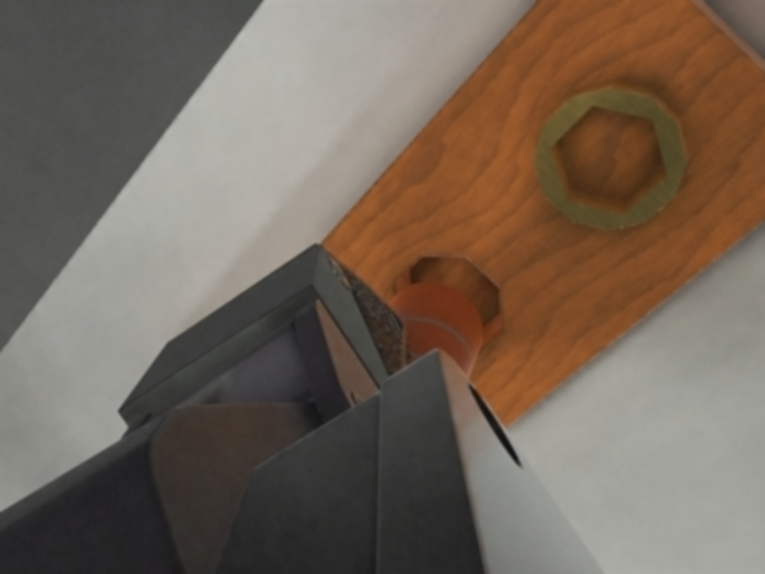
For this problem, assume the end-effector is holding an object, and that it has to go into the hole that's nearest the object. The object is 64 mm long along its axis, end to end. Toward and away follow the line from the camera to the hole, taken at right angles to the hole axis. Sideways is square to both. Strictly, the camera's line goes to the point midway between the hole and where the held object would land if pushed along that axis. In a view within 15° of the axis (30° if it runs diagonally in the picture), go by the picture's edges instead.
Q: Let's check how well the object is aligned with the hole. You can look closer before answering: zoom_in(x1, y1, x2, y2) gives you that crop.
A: zoom_in(300, 230, 530, 460)
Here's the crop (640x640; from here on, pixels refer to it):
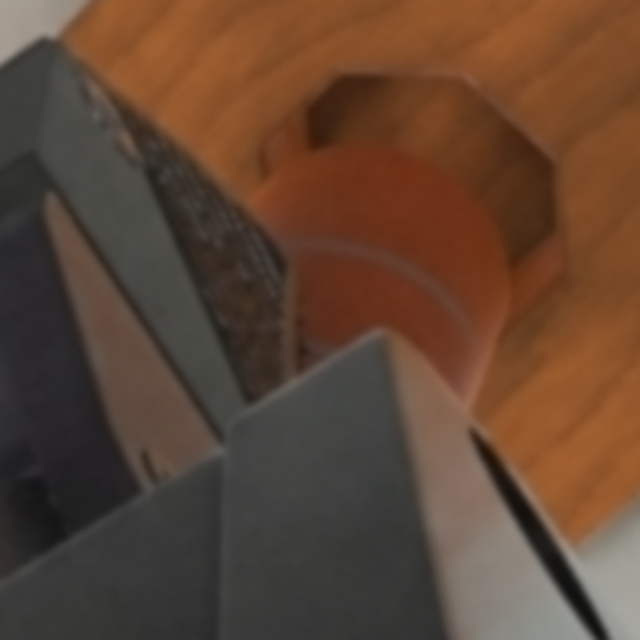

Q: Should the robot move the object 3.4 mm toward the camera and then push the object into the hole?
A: Not yet. Swing the object's back end 4° away from the camera, pivoting on its leading end. Then make that move, and push it straight in.

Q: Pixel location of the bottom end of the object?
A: (372, 270)

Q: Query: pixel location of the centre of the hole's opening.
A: (408, 213)

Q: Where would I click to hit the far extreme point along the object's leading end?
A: (315, 378)

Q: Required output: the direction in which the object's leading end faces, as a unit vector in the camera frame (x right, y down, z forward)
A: [0.26, -0.36, 0.90]

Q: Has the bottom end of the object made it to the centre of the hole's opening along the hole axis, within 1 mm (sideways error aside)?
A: no

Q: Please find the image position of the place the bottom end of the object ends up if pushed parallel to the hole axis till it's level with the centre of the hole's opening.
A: (387, 242)
